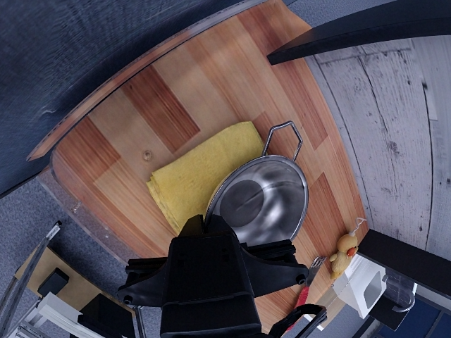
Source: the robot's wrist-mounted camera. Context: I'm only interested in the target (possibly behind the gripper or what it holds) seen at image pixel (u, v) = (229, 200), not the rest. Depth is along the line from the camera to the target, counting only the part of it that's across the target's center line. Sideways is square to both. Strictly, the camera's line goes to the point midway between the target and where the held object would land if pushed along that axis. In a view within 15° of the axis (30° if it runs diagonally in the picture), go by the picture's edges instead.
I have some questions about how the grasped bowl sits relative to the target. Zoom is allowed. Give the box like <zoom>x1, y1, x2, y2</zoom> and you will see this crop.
<zoom>110, 80, 320, 290</zoom>
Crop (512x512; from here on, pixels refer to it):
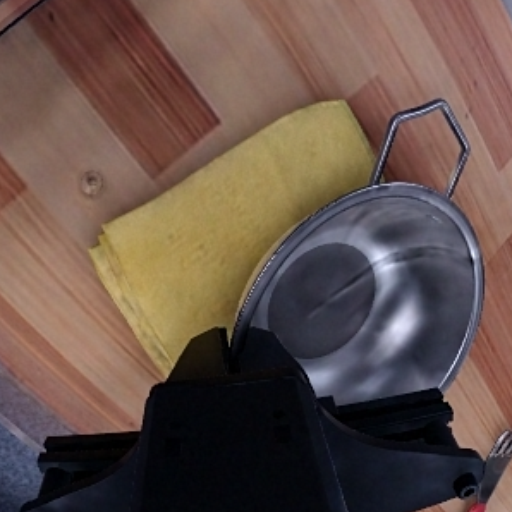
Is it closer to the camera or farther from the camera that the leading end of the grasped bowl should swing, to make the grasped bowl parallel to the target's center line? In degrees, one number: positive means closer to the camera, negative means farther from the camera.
-6
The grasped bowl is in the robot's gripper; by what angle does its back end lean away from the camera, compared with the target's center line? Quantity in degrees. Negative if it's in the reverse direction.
6
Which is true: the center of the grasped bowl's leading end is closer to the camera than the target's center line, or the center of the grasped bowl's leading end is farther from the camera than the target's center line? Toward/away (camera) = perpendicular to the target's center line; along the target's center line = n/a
farther
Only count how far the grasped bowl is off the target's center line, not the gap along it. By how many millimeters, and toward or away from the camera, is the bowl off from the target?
9.5 mm away from the camera.
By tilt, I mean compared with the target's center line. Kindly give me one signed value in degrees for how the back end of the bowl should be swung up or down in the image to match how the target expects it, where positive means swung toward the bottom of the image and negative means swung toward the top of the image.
-4°
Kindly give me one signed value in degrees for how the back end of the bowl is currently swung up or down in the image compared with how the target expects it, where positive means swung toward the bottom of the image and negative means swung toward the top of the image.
+4°
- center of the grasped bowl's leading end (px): (323, 302)
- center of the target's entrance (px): (292, 293)
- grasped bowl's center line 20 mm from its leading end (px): (355, 326)
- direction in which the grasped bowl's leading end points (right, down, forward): [-0.46, -0.27, 0.84]
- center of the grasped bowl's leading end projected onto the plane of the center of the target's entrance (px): (315, 297)
